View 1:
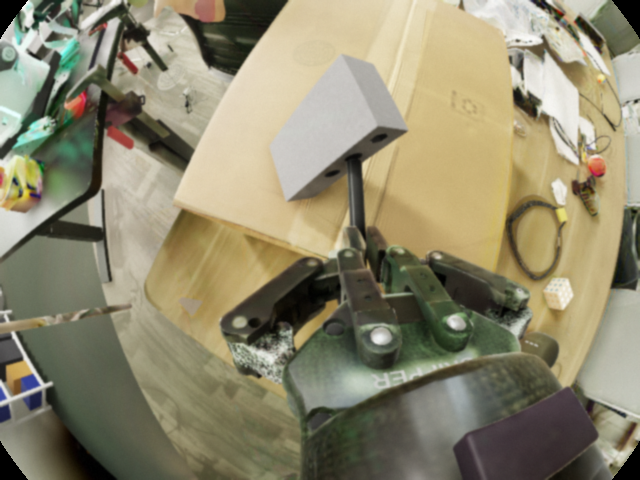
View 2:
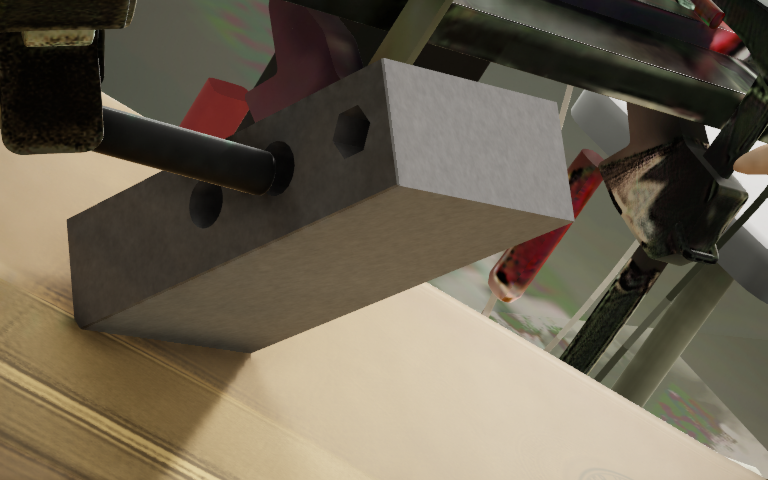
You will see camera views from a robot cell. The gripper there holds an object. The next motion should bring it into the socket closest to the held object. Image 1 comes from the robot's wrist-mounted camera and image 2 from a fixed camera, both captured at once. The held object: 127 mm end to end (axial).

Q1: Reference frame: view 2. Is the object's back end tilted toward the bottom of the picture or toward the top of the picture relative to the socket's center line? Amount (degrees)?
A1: up, 4°
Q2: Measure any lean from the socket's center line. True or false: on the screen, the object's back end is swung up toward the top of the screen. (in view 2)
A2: True
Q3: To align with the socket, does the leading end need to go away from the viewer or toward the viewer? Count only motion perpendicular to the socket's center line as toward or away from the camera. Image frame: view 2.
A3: toward
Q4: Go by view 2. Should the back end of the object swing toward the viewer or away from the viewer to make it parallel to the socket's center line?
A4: toward
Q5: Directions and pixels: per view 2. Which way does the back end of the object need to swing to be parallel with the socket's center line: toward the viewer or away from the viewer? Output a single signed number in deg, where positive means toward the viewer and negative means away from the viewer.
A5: 16
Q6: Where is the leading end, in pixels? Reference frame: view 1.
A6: (353, 160)
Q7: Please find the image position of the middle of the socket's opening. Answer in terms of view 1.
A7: (353, 157)
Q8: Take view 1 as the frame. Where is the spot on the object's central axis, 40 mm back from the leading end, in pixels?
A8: (357, 217)
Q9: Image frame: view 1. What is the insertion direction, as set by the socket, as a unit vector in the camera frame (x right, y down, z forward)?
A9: [-0.31, -0.95, 0.08]
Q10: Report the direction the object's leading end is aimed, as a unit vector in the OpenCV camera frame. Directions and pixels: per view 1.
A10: [-0.04, -1.00, 0.00]
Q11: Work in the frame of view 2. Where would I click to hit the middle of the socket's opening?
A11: (276, 168)
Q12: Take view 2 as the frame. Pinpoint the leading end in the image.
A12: (268, 175)
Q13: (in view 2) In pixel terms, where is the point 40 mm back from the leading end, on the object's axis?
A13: (113, 132)
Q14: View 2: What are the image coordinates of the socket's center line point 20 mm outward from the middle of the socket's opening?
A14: (210, 155)
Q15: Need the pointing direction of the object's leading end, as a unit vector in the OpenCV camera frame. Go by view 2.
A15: [0.86, 0.23, 0.46]
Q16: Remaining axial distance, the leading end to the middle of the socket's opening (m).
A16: 0.0011 m
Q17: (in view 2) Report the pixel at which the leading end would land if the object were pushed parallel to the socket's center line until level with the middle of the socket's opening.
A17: (272, 176)
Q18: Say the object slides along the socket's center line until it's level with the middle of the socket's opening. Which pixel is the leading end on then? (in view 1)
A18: (353, 158)
